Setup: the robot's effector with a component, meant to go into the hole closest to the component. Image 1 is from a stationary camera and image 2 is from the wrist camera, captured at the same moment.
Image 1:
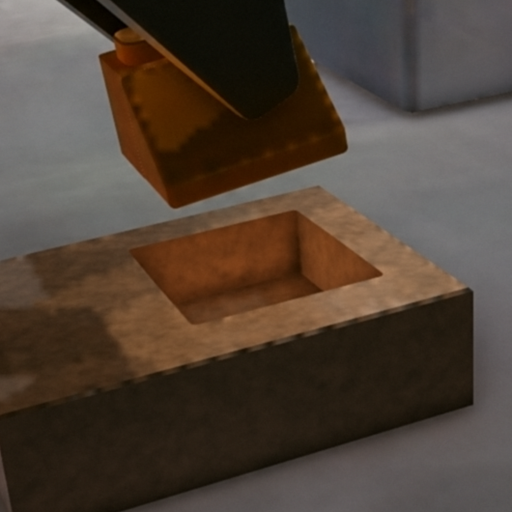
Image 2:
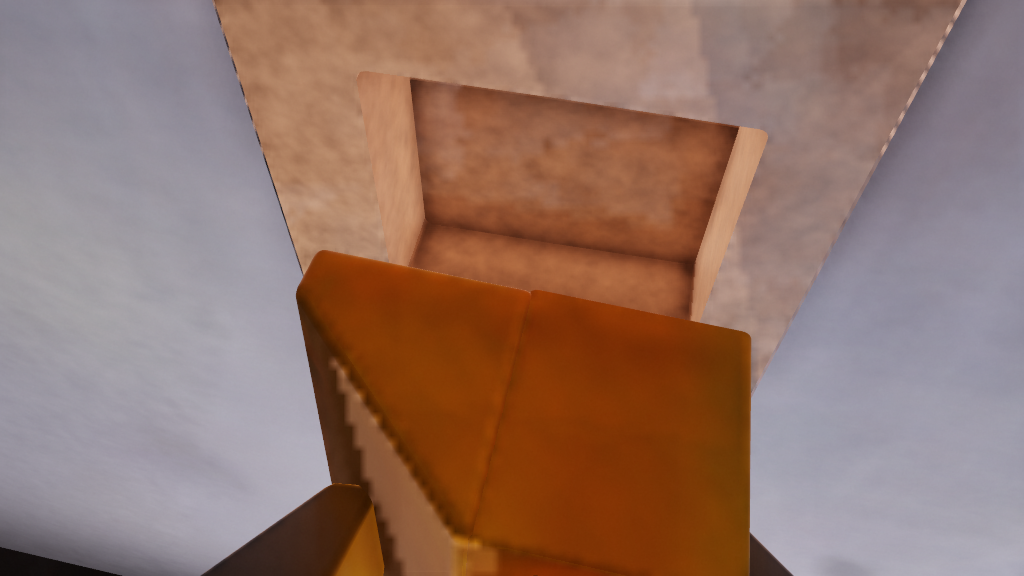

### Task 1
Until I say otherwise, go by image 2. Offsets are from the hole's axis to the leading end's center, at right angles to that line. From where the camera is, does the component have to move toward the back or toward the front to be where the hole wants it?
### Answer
back
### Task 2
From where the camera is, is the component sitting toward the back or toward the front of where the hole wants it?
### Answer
front
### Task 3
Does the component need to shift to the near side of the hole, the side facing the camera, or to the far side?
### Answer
far
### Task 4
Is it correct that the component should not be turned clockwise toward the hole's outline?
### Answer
Yes
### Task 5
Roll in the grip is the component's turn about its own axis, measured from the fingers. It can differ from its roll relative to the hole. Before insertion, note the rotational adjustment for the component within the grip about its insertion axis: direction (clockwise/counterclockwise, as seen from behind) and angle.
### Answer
Counterclockwise, 3°
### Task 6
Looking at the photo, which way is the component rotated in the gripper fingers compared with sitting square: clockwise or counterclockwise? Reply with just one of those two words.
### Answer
clockwise
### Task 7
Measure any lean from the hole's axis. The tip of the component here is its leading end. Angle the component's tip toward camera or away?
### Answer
toward
